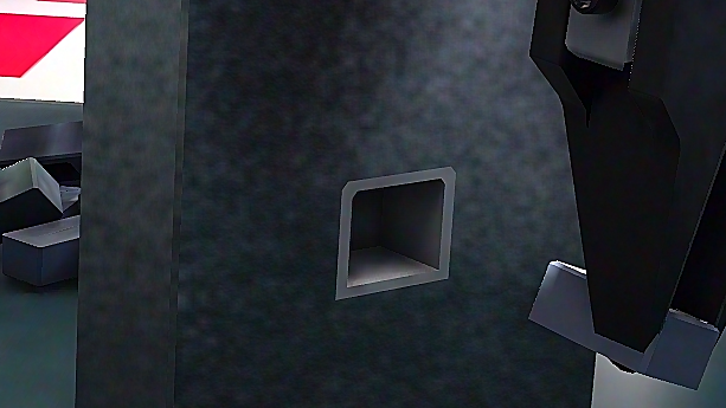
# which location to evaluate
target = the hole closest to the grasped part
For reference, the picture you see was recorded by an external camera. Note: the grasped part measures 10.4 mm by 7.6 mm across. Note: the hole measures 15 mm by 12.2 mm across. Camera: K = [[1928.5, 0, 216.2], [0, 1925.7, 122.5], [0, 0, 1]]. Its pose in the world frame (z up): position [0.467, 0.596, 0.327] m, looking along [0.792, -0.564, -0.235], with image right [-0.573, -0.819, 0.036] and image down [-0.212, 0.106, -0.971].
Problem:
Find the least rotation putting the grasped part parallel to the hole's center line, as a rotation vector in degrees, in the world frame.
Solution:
[0, 1, 3]
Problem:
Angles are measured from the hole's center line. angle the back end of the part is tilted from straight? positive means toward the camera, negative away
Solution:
+2°
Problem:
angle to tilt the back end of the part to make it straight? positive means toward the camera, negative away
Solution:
-2°
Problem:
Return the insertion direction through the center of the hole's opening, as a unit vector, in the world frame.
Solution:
[1.00, 0.00, 0.00]
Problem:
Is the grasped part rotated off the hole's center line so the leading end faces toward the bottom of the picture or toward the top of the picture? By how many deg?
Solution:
Up, 3°
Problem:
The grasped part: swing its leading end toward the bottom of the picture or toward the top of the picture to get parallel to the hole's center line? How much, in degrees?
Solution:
Down, 3°
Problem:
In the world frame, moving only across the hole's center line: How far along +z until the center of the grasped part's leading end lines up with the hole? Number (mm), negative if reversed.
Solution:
4.3
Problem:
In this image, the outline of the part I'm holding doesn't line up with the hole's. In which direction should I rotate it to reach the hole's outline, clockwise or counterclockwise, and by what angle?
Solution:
Counterclockwise, 21°.
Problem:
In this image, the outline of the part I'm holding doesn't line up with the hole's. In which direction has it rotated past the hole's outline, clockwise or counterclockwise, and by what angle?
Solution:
Clockwise, 21°.
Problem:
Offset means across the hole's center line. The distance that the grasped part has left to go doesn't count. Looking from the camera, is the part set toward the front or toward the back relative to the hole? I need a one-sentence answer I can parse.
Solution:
It is set toward the back.
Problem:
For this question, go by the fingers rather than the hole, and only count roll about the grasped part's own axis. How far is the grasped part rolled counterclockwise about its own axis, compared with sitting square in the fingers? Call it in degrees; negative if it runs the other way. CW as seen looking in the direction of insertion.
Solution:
-18
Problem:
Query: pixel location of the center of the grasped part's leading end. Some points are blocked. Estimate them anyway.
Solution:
(565, 296)
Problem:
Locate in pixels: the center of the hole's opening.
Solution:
(396, 231)
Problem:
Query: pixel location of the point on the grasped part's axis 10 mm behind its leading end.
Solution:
(623, 323)
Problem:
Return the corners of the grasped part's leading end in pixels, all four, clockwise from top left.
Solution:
(547, 257), (605, 276), (583, 334), (524, 317)
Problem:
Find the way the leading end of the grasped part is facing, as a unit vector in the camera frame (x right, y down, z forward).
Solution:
[-0.52, -0.24, 0.82]
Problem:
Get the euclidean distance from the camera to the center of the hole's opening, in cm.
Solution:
24.2 cm
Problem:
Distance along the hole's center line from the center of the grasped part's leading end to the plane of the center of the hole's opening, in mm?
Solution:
19.7 mm
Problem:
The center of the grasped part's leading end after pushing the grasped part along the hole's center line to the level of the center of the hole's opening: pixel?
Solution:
(455, 253)
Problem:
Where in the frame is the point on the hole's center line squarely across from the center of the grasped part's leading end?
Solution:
(506, 275)
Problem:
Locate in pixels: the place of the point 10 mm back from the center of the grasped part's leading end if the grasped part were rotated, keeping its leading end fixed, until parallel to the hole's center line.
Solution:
(627, 321)
